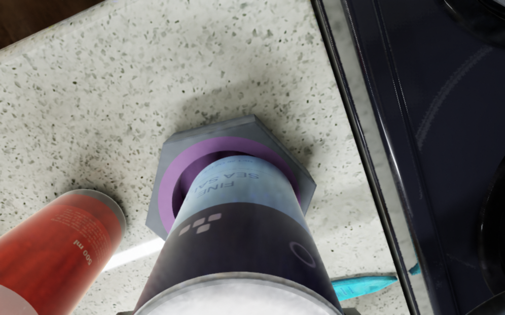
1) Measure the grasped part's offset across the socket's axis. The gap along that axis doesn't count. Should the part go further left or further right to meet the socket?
left
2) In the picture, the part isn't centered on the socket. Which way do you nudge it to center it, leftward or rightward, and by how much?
Leftward, 9 mm
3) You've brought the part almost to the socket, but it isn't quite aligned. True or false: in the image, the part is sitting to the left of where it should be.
False
